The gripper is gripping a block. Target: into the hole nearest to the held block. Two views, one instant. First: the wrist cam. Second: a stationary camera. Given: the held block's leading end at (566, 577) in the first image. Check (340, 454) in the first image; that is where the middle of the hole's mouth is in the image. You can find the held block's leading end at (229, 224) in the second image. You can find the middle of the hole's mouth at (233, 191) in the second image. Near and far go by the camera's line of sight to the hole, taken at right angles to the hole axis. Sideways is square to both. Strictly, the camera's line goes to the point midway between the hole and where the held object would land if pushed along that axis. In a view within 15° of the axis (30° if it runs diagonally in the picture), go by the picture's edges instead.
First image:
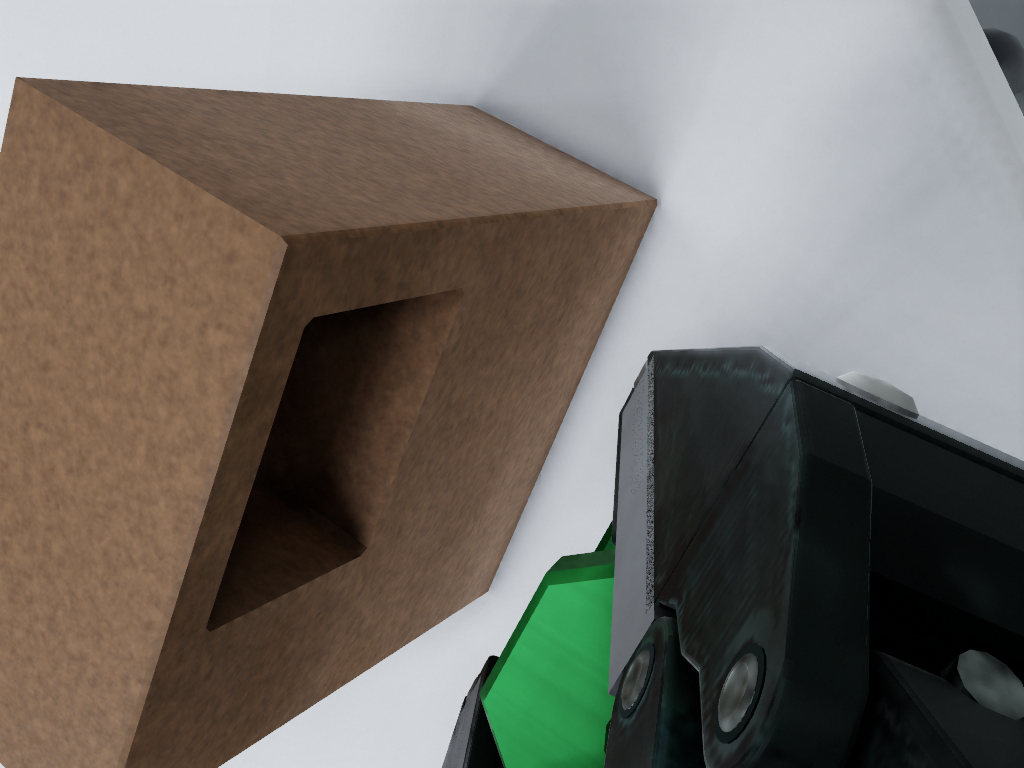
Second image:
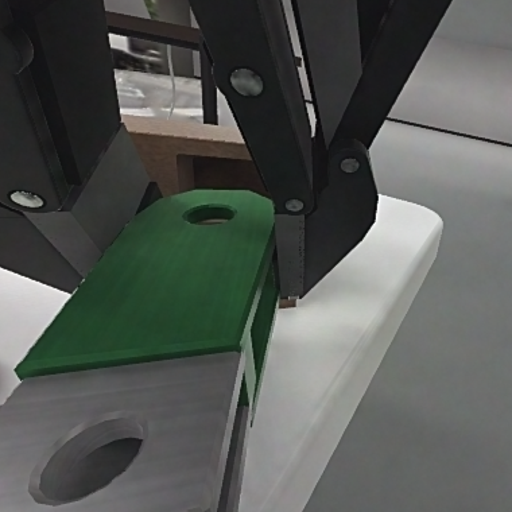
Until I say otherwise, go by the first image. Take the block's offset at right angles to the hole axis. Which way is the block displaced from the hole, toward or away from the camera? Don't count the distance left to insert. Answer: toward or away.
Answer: away
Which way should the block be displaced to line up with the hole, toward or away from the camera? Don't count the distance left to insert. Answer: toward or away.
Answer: toward
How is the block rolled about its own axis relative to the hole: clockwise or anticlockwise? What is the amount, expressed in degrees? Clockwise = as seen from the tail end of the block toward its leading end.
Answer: anticlockwise, 4°
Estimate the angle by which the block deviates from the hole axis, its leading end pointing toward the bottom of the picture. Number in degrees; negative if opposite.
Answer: -1
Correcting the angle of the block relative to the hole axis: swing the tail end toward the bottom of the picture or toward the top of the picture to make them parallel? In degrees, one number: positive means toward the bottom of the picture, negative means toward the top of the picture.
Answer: -1
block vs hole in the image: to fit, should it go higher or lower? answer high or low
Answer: low
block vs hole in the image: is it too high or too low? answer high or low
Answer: high
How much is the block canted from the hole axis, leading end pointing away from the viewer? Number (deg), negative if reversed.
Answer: -7
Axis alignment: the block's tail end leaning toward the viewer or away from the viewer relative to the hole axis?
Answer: away
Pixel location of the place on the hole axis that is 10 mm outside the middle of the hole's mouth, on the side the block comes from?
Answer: (421, 508)
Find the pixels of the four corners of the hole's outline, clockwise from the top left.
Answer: (307, 318), (467, 287), (365, 553), (203, 635)
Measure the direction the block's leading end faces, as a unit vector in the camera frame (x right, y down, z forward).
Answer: [-0.81, -0.53, 0.24]
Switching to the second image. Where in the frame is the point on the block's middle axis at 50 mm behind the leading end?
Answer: (173, 357)
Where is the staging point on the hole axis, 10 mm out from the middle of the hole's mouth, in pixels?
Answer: (230, 200)
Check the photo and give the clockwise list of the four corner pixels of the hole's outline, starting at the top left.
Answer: (175, 153), (282, 162), (280, 222), (181, 221)
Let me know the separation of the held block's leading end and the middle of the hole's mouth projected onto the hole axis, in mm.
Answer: 25 mm
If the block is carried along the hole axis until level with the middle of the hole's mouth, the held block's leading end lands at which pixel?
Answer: (236, 197)
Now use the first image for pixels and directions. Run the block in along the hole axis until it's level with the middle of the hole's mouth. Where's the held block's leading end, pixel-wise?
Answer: (359, 440)
